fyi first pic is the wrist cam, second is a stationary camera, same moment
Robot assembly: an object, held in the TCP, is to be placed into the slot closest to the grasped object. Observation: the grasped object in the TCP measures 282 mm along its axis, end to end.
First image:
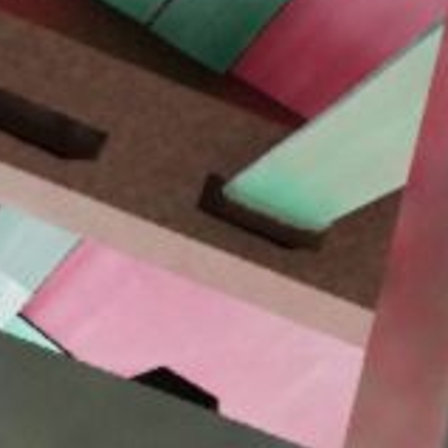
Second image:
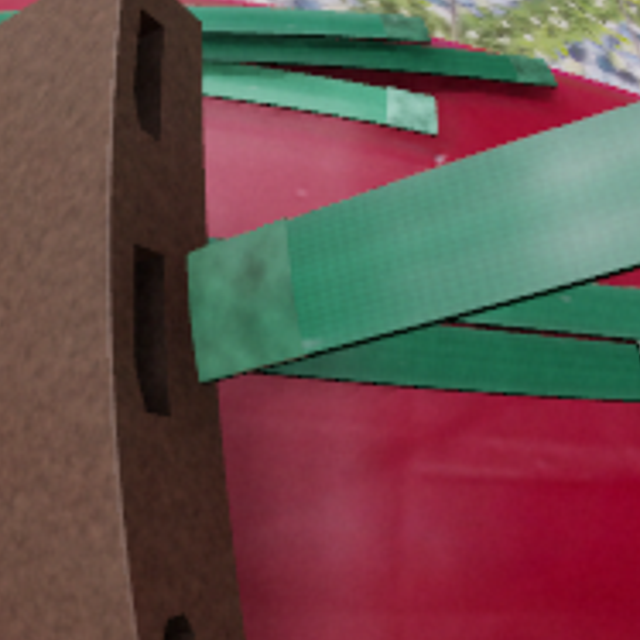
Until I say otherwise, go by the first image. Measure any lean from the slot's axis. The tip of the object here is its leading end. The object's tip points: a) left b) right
b
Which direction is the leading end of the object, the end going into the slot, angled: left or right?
right
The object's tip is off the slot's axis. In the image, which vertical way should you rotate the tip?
Down
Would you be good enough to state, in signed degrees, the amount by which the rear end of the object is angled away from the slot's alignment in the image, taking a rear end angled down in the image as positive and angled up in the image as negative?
+4°
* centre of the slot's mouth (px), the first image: [262, 217]
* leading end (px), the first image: [270, 210]
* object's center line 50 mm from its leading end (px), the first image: [318, 181]
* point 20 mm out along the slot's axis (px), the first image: [288, 199]
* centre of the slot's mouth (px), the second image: [150, 329]
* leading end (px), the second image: [194, 317]
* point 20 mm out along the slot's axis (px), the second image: [296, 294]
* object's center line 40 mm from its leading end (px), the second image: [533, 211]
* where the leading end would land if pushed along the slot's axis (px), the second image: [150, 327]
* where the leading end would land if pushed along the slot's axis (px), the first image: [261, 216]
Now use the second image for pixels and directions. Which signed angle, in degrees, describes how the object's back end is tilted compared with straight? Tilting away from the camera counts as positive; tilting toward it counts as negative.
-4°
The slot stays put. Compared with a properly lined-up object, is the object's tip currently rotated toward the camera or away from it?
The tip is rotated 4° away from the camera.
